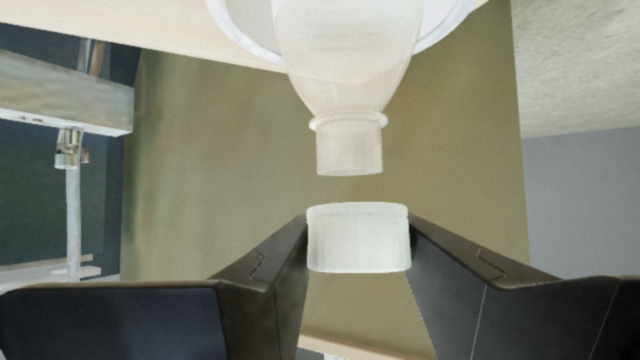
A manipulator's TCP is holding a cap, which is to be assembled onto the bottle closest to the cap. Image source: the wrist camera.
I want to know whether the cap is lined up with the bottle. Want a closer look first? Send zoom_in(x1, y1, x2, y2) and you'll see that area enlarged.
zoom_in(270, 120, 460, 310)
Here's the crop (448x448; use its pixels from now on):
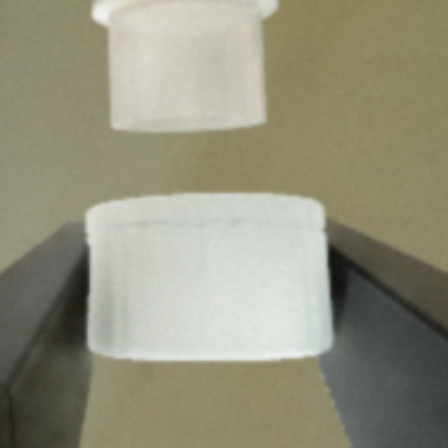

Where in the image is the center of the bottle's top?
(187, 124)

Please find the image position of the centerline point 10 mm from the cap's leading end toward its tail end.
(205, 282)

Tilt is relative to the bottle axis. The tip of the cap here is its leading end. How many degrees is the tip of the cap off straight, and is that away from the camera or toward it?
8°, away from the camera

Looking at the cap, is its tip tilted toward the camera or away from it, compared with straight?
away

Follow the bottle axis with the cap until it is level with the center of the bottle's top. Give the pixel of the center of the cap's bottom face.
(199, 113)

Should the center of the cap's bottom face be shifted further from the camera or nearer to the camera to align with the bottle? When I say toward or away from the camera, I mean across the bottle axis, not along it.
further

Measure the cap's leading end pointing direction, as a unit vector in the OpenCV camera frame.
[-0.01, -0.98, 0.21]

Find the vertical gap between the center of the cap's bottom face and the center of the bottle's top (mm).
13.4

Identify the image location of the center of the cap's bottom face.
(202, 209)

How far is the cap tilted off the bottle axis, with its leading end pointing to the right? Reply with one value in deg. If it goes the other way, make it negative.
0
